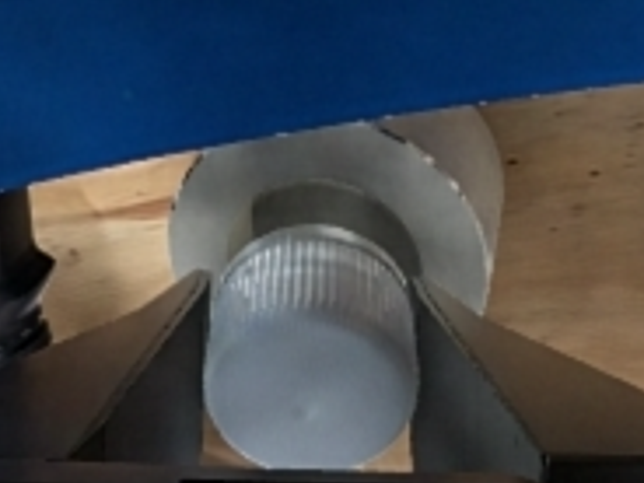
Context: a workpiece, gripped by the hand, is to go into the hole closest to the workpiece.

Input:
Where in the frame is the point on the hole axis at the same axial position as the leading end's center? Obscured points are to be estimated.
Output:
[310, 295]

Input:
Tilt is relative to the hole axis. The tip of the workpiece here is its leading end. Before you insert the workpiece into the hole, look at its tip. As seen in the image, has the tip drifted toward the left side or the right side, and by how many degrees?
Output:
The left side, 11.8 degrees

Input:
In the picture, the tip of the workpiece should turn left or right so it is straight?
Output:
right

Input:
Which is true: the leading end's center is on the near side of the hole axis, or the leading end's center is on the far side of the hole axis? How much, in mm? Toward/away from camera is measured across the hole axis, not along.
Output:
2.6 mm to the far side

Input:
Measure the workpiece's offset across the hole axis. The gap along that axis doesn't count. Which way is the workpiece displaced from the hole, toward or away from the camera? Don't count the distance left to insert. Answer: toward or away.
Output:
away

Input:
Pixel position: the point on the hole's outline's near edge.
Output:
[358, 188]

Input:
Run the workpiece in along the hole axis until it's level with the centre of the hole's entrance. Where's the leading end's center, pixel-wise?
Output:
[324, 284]

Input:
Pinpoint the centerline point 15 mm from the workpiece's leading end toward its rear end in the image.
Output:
[311, 365]

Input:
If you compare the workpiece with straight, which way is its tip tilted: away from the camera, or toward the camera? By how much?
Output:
Away from the camera, 5.0 degrees

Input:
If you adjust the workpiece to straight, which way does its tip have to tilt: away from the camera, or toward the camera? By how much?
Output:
Toward the camera, 5.0 degrees

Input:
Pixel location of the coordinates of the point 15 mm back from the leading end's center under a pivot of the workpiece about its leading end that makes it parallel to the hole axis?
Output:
[289, 364]

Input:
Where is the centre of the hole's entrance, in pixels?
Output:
[322, 269]

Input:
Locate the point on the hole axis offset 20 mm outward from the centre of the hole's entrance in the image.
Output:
[292, 335]

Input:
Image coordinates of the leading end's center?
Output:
[313, 311]

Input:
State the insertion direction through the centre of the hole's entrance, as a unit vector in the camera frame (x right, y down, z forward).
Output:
[0.27, -0.60, 0.75]

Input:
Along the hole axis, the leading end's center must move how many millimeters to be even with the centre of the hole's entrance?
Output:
8.6 mm
